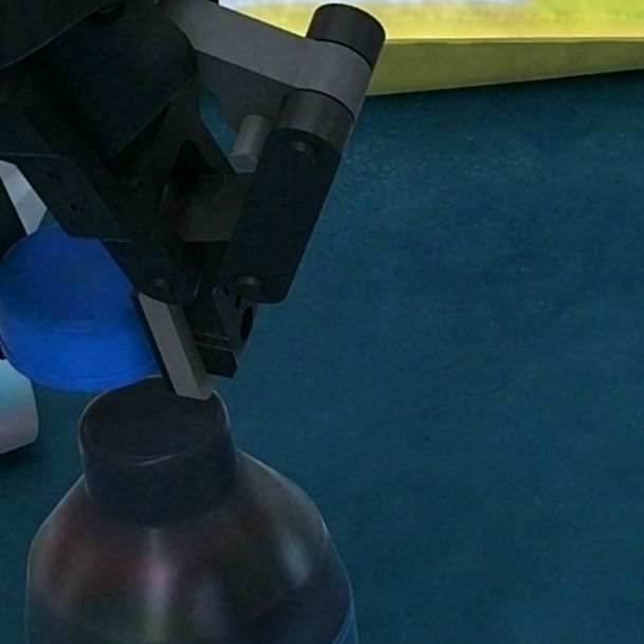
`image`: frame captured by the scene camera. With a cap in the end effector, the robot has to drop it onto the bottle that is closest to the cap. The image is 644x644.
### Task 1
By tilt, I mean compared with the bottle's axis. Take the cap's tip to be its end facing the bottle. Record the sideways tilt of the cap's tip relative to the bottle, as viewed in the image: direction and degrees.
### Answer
Left, 4°
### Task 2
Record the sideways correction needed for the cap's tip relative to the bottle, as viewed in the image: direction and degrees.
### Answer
Right, 4°
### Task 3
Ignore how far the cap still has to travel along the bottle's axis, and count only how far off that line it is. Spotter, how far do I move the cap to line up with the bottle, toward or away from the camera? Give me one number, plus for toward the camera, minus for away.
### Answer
+7 mm
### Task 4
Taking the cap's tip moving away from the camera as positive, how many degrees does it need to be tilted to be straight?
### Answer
-2°
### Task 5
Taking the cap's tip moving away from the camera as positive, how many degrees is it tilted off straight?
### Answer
2°
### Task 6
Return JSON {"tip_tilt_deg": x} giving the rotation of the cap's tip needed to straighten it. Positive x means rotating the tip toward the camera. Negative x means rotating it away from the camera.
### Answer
{"tip_tilt_deg": 2}
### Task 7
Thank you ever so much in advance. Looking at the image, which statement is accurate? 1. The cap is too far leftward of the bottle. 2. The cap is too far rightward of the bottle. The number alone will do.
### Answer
1
